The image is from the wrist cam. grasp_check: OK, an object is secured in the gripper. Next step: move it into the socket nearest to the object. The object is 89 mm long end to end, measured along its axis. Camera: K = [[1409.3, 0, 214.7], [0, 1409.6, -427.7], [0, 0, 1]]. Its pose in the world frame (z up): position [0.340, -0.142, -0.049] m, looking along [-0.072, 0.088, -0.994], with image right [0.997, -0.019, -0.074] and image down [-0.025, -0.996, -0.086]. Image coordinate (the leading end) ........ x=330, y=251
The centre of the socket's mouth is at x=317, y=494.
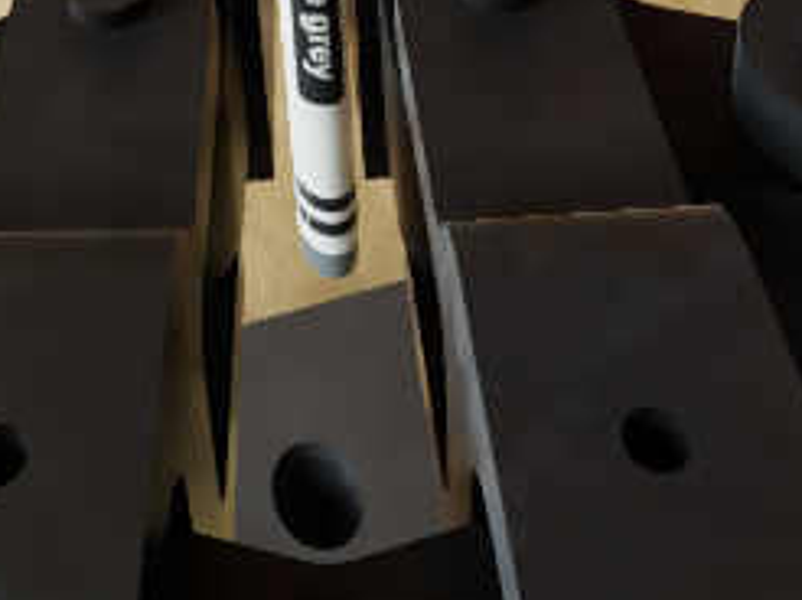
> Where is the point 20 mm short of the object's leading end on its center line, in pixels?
x=321, y=122
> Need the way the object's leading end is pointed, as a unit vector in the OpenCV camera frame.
[0.09, 0.88, 0.47]
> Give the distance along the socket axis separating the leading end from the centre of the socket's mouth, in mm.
25
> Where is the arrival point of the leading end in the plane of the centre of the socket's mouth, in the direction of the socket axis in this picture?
x=342, y=413
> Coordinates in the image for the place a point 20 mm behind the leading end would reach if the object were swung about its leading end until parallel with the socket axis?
x=319, y=106
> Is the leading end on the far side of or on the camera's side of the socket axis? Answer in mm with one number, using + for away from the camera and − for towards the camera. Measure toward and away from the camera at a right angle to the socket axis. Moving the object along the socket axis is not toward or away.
9
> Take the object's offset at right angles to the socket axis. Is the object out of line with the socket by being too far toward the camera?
No
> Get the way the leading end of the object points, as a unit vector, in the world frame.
[0.03, -0.84, -0.55]
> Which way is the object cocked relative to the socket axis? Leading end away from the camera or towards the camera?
away
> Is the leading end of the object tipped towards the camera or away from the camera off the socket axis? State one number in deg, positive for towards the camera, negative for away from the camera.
-6
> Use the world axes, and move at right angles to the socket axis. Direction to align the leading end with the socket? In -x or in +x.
-x
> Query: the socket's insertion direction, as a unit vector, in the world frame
[0.03, -0.89, -0.45]
